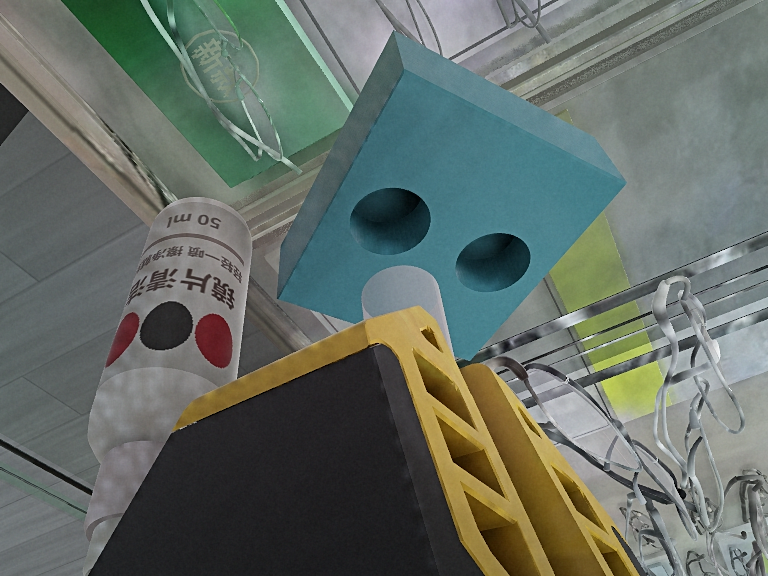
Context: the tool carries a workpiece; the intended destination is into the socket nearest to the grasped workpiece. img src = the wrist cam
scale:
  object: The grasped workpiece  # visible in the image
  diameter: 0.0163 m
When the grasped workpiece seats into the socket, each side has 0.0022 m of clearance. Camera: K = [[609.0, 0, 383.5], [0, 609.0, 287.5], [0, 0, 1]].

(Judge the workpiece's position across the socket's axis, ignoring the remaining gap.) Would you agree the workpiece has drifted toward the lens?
Yes
